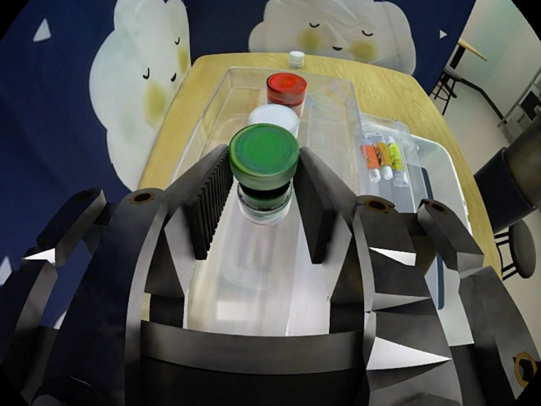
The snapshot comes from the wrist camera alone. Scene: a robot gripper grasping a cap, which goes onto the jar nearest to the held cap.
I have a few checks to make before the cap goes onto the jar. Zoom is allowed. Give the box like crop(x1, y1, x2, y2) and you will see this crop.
crop(210, 110, 310, 210)
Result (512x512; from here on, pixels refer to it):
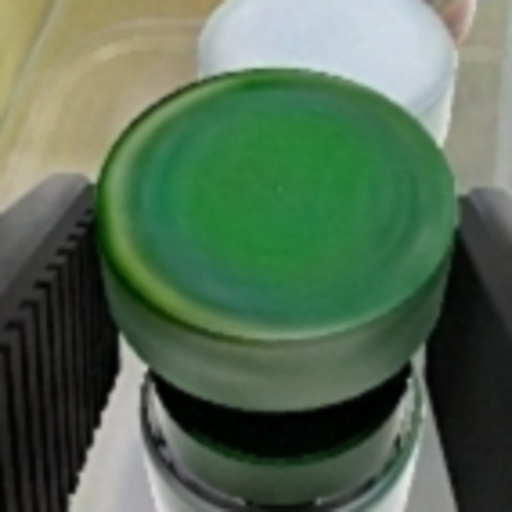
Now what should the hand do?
Move the cap 2.7 mm toward the viewer. Then guide it straight on.
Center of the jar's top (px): (280, 349)
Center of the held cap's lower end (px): (275, 265)
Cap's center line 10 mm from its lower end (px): (276, 200)
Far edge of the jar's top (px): (279, 245)
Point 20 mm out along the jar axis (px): (280, 229)
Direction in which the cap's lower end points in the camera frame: [-0.03, 0.44, 0.90]
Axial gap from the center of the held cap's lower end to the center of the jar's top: 11.1 mm
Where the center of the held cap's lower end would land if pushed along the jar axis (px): (275, 328)
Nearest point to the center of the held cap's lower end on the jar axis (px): (280, 287)
